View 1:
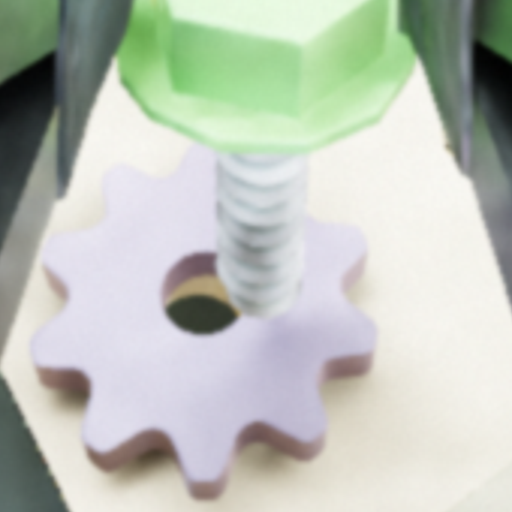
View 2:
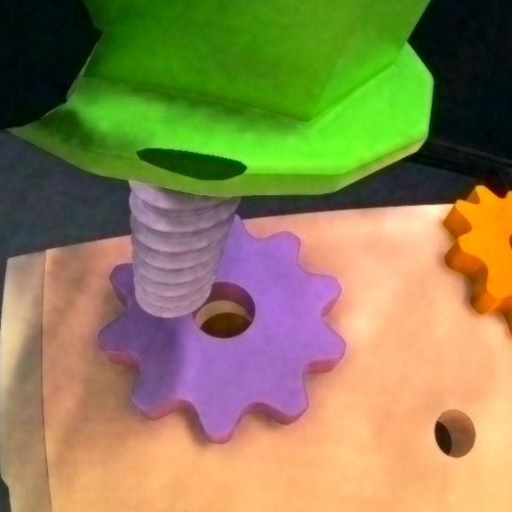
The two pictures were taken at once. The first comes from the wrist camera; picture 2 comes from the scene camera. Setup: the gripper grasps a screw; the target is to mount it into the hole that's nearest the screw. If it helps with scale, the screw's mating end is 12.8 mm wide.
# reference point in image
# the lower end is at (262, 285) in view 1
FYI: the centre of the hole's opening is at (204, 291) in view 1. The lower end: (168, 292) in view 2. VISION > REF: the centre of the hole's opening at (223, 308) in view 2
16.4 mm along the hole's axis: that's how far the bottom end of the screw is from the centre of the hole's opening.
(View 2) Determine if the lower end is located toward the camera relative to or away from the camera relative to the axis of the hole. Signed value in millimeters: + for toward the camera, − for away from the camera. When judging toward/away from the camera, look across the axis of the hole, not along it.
5
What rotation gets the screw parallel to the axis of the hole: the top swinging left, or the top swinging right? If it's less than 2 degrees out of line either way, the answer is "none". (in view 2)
left
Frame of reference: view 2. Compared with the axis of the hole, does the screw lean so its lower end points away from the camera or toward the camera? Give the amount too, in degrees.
away, 5 degrees
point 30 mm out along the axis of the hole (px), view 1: (196, 192)
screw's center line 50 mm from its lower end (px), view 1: (271, 21)
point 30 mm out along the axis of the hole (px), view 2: (229, 213)
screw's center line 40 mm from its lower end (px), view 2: (194, 93)
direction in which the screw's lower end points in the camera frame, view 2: [-0.22, 0.39, 0.90]
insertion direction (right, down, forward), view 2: [-0.08, 0.46, 0.88]
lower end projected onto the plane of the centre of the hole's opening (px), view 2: (176, 333)
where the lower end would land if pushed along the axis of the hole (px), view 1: (262, 334)
